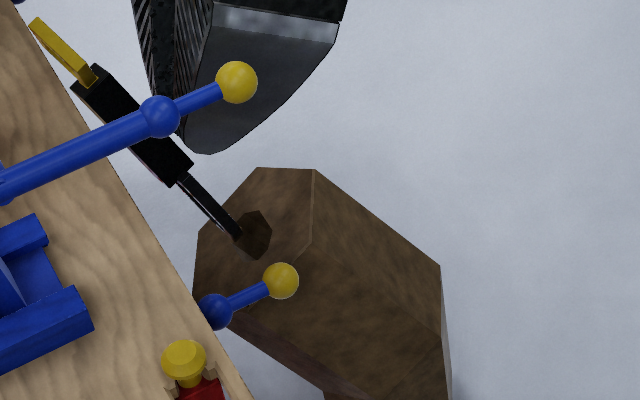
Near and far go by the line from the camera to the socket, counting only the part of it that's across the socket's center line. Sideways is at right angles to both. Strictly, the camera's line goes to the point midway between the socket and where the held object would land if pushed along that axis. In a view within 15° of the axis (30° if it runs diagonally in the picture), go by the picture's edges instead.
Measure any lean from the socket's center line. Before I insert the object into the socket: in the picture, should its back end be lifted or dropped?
Dropped

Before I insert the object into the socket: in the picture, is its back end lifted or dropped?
Lifted

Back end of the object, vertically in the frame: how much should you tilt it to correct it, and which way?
9°, down

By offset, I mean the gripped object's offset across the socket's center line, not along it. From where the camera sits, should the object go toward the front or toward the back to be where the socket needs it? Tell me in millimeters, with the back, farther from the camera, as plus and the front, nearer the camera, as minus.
+1.3 mm

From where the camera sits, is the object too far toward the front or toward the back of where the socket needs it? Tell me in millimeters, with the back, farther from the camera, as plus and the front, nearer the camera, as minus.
-1.3 mm

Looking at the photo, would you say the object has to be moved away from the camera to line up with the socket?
Yes

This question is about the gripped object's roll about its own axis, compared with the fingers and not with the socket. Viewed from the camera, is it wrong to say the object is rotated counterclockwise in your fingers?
No

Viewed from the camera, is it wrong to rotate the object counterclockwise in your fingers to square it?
Yes

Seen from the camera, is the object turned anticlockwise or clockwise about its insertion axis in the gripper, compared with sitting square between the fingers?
Anticlockwise

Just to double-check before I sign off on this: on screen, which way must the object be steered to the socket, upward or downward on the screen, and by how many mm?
Upward, 2.0 mm
